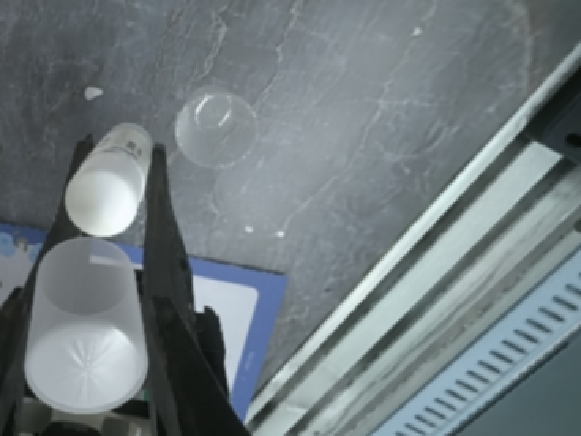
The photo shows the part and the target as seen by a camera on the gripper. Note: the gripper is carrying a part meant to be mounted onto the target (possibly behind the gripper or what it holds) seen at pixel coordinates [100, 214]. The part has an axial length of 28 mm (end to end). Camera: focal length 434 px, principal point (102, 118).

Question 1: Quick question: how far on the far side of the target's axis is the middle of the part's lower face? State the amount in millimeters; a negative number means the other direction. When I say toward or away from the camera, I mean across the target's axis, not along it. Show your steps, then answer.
Leading end at (86, 278), target at (100, 214)
Gap along the axis ≈ 22.8 mm
Pushed straight on, it lands at (100, 230)
Its miss has a component of 14.6 px further from the camera
Scale that way ≈ 2.78 px/mm
Offset = 14.6 / 2.78 = 5.3 mm
Answer: +5.3
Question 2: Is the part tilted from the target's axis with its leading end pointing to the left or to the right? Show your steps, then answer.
Leading end at (86, 278)
20 mm back along its center line: (86, 340)
If it were straight, that would be at (68, 338)
The difference has a component of 17.5 px to the right
At about 4.6 px/mm, that's 17.5 / 4.6 = 3.8 mm
Its back end leans asin(3.8 / 20) = 11° that way, so its leading end points to the left
Answer: left
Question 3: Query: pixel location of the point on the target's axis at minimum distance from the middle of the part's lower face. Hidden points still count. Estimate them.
(85, 260)
